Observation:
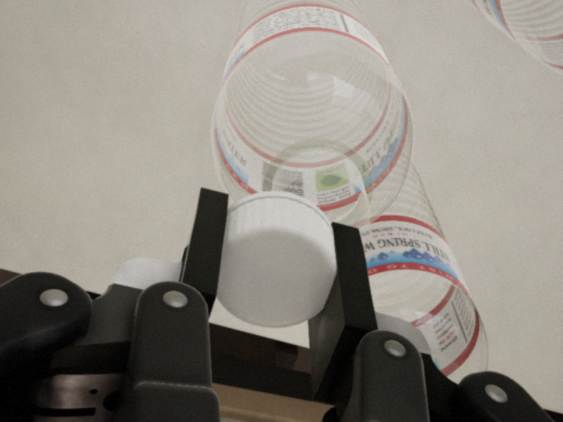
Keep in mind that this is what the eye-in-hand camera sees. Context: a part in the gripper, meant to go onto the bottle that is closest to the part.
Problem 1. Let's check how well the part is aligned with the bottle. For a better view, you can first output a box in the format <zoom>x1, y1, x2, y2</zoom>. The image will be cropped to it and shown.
<zoom>120, 10, 440, 330</zoom>
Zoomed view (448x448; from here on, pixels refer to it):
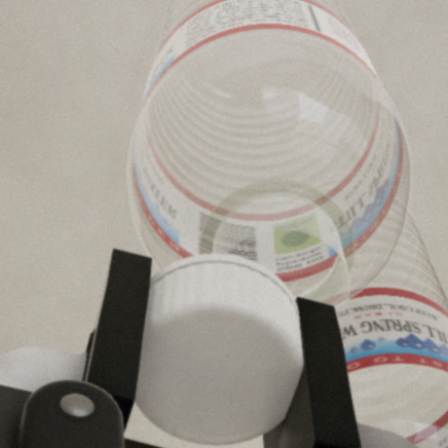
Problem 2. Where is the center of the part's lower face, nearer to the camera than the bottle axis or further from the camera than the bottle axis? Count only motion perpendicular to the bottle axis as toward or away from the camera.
Further
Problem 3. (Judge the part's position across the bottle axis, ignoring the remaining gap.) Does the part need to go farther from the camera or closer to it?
Closer to the camera, by 0.9 mm.
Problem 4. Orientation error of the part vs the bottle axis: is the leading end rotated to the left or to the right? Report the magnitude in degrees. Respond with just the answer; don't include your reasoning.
0°
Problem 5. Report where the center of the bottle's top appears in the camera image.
[276, 254]
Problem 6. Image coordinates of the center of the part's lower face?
[216, 326]
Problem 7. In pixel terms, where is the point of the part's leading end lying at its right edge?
[300, 323]
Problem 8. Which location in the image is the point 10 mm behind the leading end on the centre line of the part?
[215, 361]
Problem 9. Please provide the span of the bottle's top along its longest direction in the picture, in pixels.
156 px
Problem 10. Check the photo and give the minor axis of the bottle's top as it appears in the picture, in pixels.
136 px
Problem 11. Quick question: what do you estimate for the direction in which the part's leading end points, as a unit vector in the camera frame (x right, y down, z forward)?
[0.00, -0.51, 0.86]
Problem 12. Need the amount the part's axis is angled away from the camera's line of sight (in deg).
34°
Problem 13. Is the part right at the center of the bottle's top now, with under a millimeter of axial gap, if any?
No
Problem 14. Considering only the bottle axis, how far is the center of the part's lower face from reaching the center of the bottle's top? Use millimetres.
23.1 mm
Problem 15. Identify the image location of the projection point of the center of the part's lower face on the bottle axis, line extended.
[283, 319]
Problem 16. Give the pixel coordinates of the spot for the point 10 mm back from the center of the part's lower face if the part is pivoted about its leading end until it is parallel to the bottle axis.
[215, 361]
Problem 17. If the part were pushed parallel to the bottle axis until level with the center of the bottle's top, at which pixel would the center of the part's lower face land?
[217, 260]
